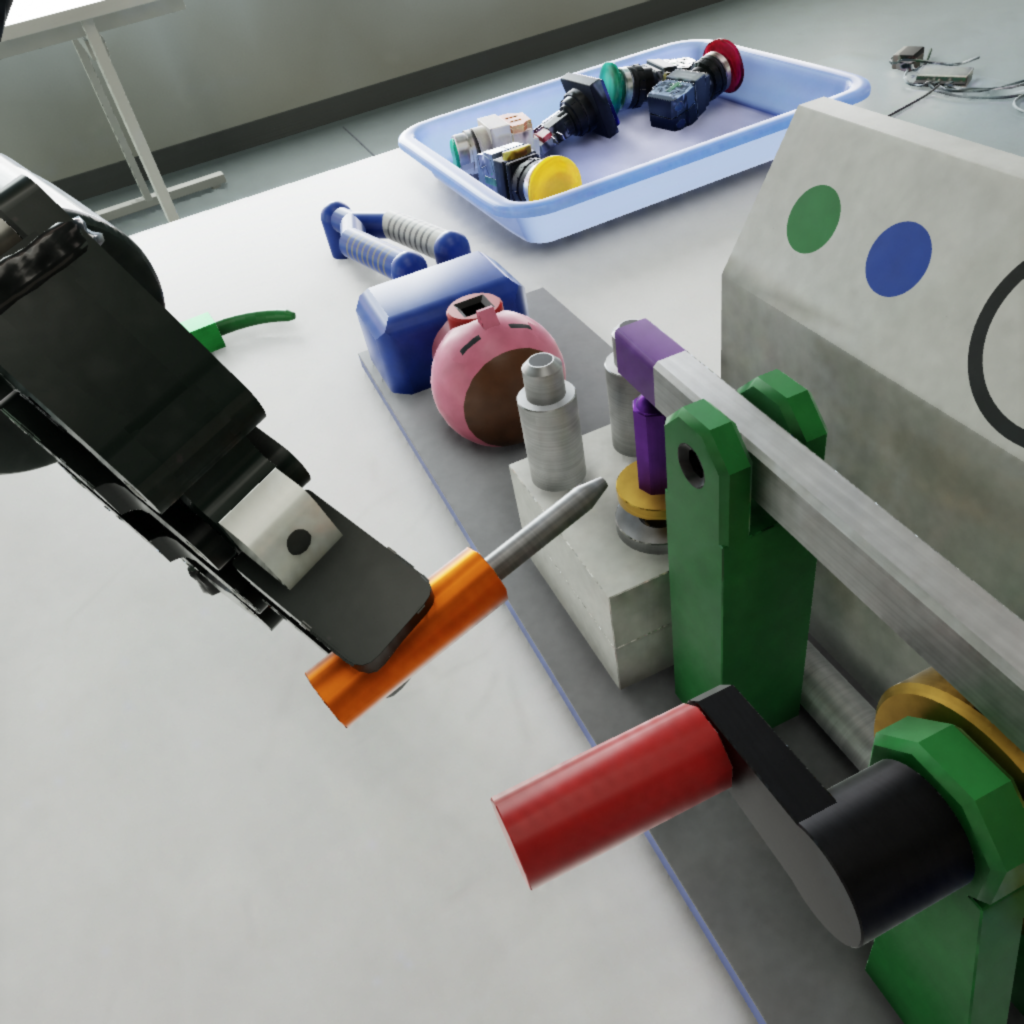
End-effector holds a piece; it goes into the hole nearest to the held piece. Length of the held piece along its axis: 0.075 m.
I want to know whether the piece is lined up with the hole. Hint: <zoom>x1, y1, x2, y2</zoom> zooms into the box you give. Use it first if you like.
<zoom>430, 340, 750, 660</zoom>
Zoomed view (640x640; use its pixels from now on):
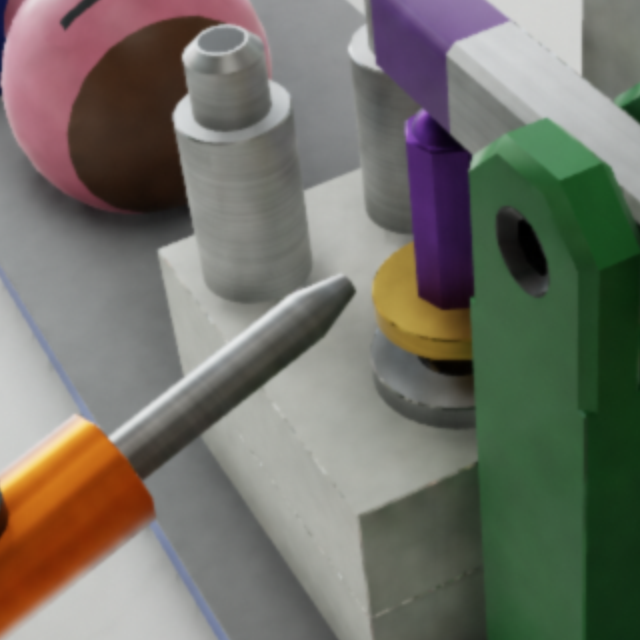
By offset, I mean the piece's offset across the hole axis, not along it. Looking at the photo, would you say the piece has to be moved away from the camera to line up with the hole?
No
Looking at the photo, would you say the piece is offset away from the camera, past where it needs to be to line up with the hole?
Yes
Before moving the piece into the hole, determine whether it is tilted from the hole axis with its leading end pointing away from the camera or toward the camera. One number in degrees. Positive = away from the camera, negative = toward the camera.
4
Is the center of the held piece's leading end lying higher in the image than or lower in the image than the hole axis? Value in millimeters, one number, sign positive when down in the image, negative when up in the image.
-4.0
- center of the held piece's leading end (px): (347, 284)
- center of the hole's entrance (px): (522, 251)
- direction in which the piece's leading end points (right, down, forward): [0.77, -0.59, 0.25]
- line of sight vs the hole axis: 66°
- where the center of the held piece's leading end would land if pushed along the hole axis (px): (476, 230)
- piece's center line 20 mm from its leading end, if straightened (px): (183, 351)
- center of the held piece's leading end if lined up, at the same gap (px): (386, 308)
